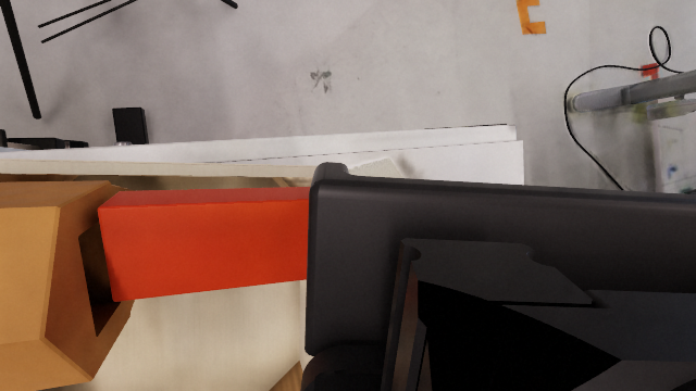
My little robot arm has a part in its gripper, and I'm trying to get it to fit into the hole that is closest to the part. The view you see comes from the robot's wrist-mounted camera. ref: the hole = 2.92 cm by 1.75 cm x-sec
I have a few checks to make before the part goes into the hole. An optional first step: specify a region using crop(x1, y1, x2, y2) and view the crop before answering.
crop(70, 50, 380, 360)
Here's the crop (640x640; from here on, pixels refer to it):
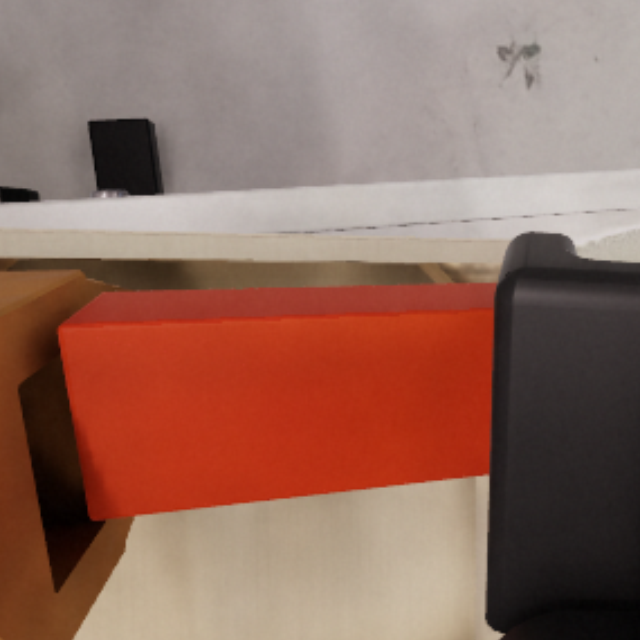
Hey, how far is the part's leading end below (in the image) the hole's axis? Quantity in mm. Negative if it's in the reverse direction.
-7.7
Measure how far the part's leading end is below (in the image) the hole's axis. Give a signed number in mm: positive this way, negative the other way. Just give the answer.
-7.7
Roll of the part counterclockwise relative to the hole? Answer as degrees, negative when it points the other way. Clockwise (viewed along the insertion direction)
2
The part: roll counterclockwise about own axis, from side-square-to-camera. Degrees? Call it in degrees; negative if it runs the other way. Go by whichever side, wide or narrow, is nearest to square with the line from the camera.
23
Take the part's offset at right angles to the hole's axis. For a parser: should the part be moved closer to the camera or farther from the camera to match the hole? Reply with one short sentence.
It should be moved farther from the camera.
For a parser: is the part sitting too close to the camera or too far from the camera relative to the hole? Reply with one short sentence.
It is too close to the camera.
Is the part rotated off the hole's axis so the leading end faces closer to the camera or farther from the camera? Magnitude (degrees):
closer, 2°
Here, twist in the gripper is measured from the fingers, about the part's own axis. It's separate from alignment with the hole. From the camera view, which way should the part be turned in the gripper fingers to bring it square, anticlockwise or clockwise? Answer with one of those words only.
anticlockwise
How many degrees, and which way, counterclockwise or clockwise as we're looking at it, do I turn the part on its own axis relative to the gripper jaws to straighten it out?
3 degrees counterclockwise
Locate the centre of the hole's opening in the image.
[68, 461]
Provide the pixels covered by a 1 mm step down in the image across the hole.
7.5
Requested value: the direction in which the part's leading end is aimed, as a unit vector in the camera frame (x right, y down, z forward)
[-0.95, 0.03, -0.31]
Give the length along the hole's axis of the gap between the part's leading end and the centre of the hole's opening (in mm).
3.6 mm
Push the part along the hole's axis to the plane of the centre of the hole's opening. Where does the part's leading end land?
[63, 404]
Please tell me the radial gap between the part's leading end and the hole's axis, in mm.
7.9 mm
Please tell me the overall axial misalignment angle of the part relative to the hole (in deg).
2°
